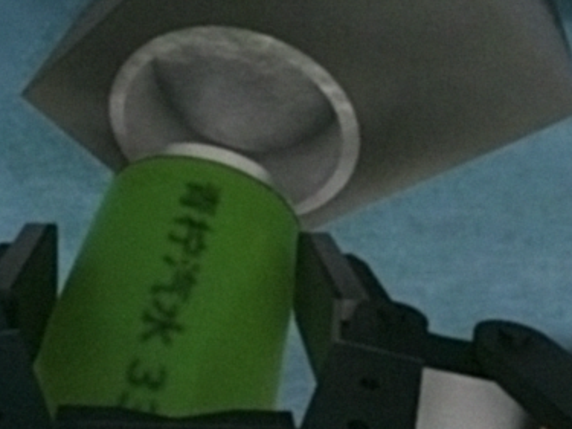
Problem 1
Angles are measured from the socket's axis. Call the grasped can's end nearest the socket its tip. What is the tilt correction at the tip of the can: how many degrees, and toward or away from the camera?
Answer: 5° away from the camera

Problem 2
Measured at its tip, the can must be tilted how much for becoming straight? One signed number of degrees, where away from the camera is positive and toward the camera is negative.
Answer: +5°

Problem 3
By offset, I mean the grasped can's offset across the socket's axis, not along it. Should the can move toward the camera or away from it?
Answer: toward

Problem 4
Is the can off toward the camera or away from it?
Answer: away
